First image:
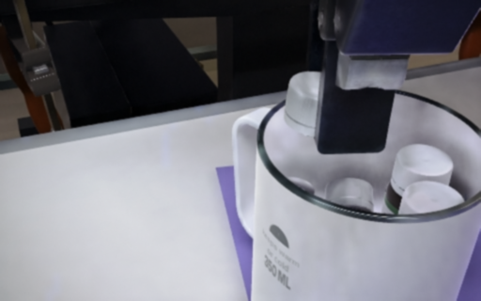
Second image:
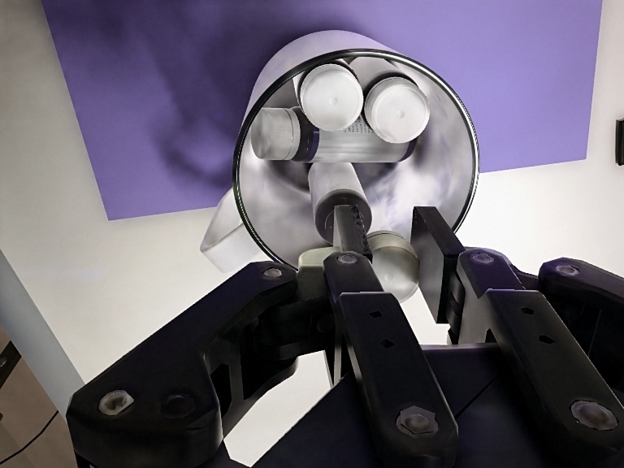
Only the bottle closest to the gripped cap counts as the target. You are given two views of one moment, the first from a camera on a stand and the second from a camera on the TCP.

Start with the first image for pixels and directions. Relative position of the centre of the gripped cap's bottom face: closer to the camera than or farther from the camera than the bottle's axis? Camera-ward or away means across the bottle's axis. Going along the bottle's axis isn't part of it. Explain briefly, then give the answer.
The first image: leading end at (315, 121), bottle at (293, 190)
The second image: leading end at (381, 260), bottle at (346, 229)
Let g be the gap along the axis, d the offset away from the first image's camera, and s the offset to the right in the first image
s ≈ 5.6 mm
In the first image it looks 23.3 mm out along the axis: 0.78 g + 0.62 d - 0.01 s = 23.3
In the second image it looks 8.8 mm across the axis (right is positive): -0.89 d + 0.47 s = 8.8
Solving: g = 35.5 mm, d = -6.9 mm
=> Closer
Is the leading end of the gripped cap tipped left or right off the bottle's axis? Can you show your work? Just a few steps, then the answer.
Leading end at (315, 121)
10 mm back along its center line: (320, 94)
If it were straight, that would be at (318, 94)
The difference has a component of 2.0 px right
At about 3.14 px/mm, that's 2.0 / 3.14 = 0.6 mm
Its back end leans asin(0.6 / 10) = 3° that way, so its leading end points left
=> Left
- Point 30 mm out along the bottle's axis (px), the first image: (298, 122)
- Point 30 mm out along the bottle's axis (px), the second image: (355, 264)
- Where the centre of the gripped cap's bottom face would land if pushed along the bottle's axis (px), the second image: (366, 219)
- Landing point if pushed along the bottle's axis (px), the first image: (307, 203)
